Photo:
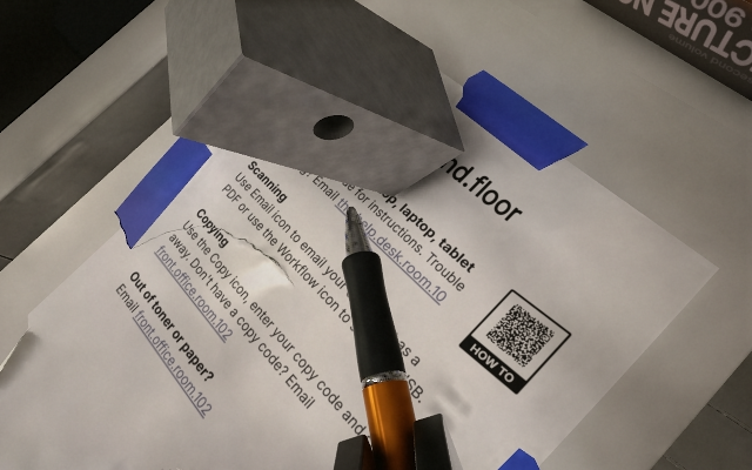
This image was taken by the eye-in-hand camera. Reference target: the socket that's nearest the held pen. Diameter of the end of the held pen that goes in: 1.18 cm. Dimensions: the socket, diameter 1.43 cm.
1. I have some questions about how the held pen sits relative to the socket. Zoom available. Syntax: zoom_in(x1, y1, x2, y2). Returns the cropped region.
zoom_in(210, 40, 530, 360)
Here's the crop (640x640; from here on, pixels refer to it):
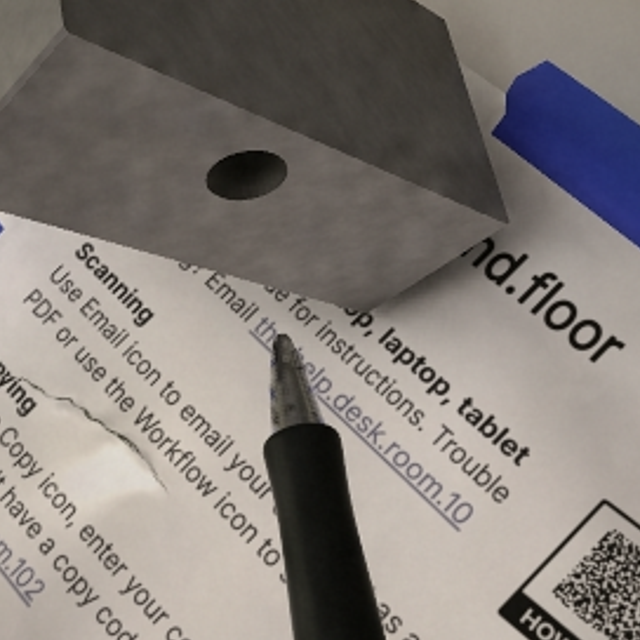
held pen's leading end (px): (281, 337)
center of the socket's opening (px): (247, 176)
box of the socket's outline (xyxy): [206, 150, 287, 200]
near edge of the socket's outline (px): (241, 151)
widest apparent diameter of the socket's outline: 83 px
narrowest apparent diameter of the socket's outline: 48 px
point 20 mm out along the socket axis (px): (267, 276)
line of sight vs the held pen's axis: 58°
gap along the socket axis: 0.0332 m
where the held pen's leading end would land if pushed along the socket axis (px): (244, 163)
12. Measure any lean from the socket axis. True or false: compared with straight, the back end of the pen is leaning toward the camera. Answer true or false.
true
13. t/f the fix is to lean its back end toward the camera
false
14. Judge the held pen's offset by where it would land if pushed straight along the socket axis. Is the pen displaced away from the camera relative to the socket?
No
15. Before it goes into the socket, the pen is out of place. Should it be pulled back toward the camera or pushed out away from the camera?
Pushed out
